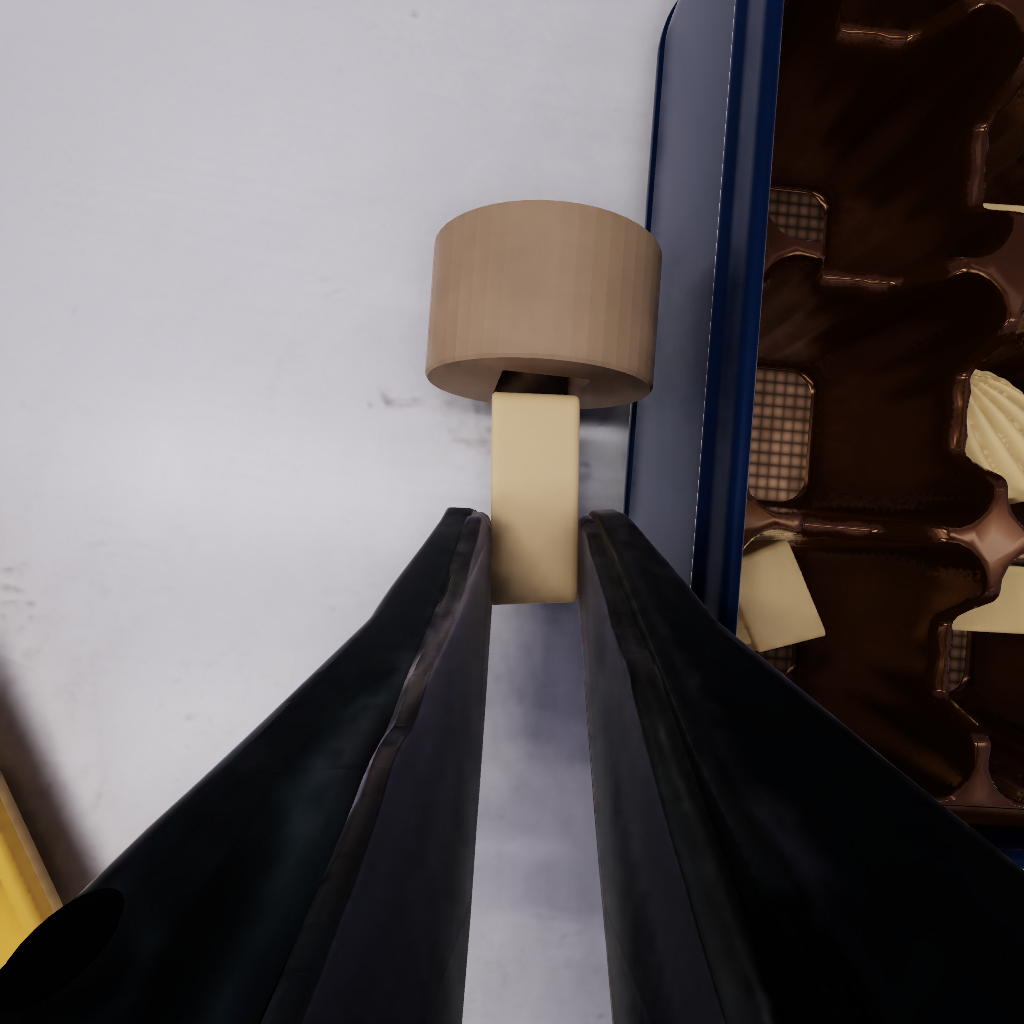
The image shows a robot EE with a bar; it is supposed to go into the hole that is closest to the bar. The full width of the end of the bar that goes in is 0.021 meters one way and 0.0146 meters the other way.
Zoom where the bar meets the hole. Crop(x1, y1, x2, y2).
crop(420, 260, 740, 580)
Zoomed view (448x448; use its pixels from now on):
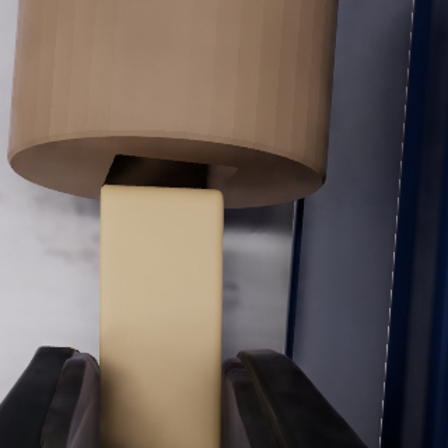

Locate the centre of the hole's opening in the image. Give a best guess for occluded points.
(164,179)

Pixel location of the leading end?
(164,195)

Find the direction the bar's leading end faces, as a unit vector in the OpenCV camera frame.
[0.00, -1.00, -0.03]

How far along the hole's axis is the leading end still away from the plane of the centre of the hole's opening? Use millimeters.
3.0 mm

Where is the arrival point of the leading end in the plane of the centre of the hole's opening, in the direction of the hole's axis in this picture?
(165,172)

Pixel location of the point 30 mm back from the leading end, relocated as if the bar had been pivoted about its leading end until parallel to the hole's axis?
(147,427)

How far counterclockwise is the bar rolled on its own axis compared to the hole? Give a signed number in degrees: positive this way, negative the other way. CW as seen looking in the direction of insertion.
10

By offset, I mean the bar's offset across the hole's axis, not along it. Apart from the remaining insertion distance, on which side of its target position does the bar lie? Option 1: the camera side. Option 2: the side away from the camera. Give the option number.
1

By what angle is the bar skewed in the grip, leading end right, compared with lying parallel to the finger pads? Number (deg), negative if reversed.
0

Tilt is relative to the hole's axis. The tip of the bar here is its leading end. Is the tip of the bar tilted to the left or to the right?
The tip is tilted to the left.

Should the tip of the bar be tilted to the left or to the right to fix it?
The tip should be tilted to the right.

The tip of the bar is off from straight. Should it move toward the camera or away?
away
